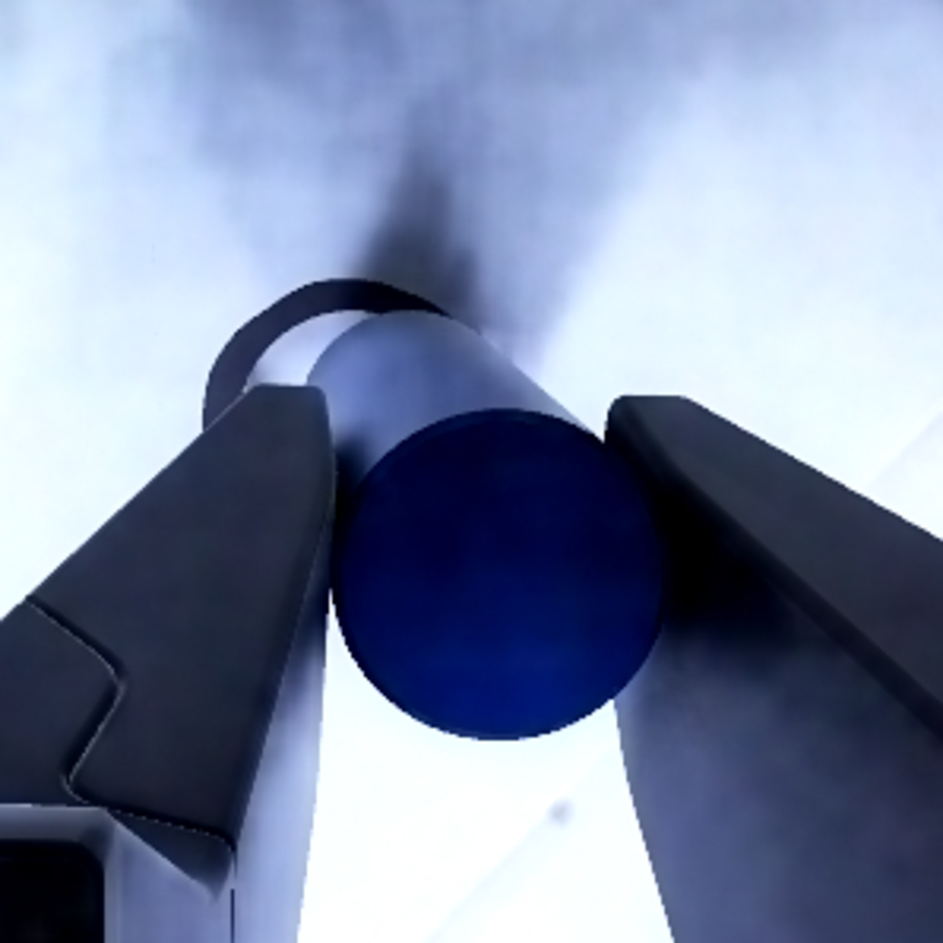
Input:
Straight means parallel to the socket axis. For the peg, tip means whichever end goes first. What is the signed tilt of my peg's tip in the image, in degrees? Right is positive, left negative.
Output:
7°
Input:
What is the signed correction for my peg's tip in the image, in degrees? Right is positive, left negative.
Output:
-7°
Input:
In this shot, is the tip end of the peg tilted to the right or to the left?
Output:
It's tilted to the right.
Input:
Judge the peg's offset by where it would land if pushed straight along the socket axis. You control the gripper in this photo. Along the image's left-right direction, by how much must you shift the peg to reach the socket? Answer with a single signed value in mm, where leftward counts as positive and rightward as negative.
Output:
+3.3 mm
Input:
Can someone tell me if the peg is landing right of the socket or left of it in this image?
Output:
It's landing right of it.
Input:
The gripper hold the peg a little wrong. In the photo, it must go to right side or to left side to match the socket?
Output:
Left side
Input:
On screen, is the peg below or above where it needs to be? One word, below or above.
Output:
above
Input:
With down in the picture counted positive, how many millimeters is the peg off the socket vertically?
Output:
-1.1 mm
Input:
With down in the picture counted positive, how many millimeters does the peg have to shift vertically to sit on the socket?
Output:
1.1 mm
